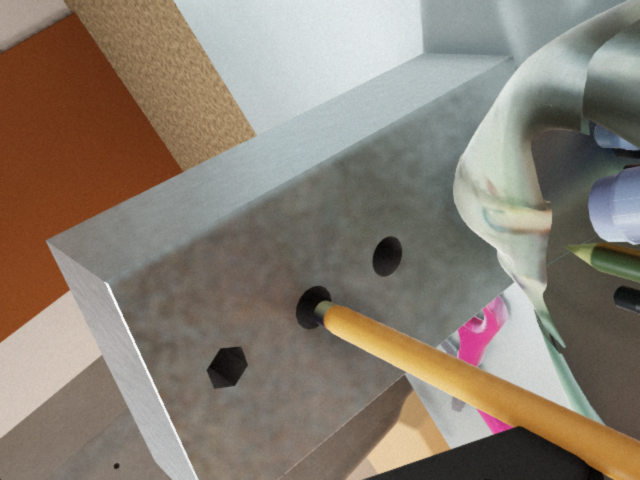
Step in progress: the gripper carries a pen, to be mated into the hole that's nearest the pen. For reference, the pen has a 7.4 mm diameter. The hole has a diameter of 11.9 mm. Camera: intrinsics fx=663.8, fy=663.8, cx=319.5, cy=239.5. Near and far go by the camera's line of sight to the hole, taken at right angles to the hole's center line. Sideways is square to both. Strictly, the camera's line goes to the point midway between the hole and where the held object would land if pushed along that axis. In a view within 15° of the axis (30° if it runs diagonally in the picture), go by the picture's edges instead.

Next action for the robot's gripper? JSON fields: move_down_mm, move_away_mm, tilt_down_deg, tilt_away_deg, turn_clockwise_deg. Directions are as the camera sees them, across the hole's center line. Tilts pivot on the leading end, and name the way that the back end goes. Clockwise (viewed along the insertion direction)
{"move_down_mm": 0.0, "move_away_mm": -2.3, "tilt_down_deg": 0, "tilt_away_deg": 4, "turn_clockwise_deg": 0}
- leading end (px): (320, 311)
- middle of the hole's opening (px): (313, 307)
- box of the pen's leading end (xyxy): [310, 299, 330, 323]
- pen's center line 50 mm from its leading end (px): (465, 381)
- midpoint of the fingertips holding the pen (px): (565, 450)
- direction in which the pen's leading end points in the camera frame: [-0.59, -0.21, 0.78]

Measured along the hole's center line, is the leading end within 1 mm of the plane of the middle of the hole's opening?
yes
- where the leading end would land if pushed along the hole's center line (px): (319, 310)
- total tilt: 4 degrees
